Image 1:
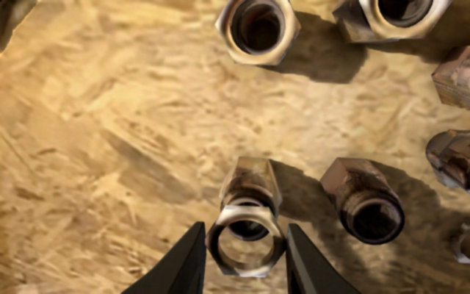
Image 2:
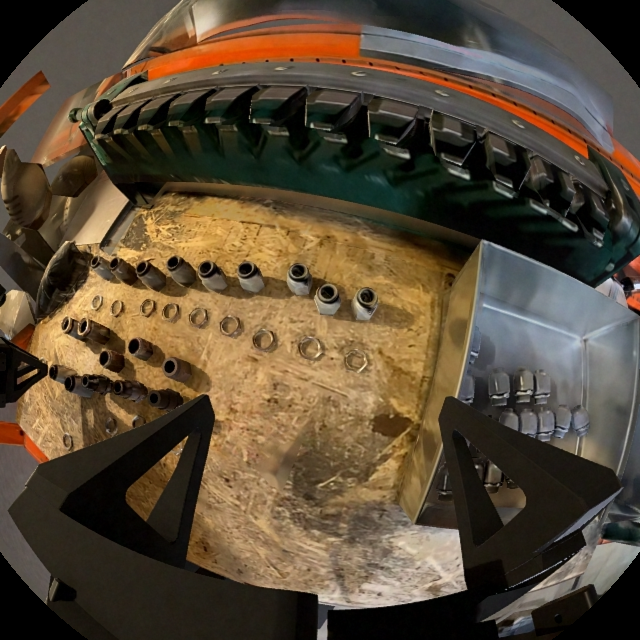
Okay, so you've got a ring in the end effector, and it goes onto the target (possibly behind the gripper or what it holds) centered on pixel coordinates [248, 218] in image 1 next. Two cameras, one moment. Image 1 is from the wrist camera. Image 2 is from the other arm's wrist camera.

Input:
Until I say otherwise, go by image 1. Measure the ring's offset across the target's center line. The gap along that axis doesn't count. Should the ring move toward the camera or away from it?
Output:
away
